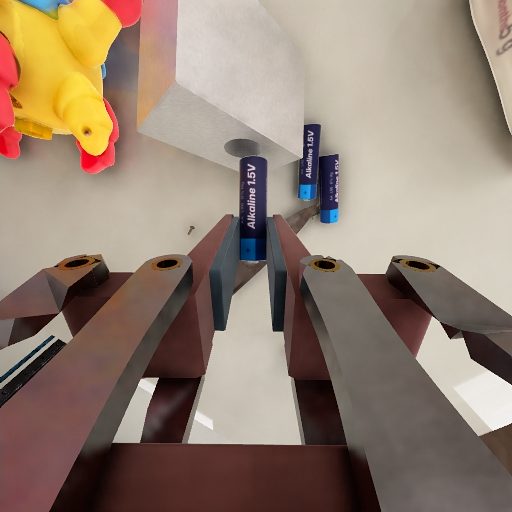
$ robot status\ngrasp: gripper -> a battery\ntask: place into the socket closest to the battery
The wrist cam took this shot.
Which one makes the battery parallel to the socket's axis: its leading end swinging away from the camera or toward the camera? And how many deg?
Away, 4°
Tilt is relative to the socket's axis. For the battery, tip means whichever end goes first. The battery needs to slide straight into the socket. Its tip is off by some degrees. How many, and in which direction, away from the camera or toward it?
4 degrees, toward the camera.
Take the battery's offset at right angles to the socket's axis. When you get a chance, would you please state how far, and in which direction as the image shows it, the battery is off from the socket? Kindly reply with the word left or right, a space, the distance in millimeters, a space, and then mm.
right 5.2 mm
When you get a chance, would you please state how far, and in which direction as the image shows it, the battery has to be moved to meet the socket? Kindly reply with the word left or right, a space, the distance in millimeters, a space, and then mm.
left 5.2 mm
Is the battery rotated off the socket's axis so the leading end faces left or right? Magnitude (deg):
Left, 1°
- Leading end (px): (253, 161)
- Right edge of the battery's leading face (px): (267, 161)
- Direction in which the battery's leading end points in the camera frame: [0.00, -1.00, -0.05]
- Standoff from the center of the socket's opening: 5.7 mm
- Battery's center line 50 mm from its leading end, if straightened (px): (250, 262)
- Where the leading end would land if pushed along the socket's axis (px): (253, 149)
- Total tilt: 4°
